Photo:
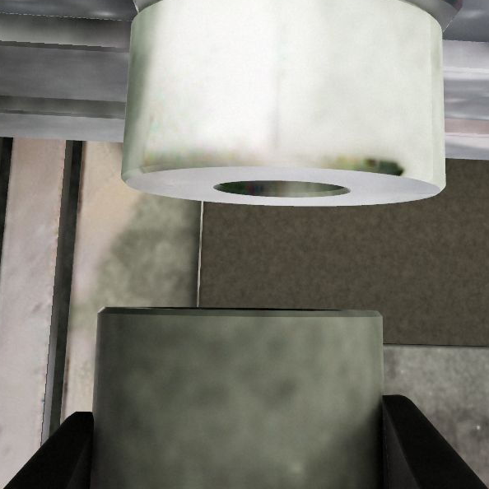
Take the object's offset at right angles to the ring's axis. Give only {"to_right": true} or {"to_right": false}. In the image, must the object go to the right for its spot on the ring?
{"to_right": true}
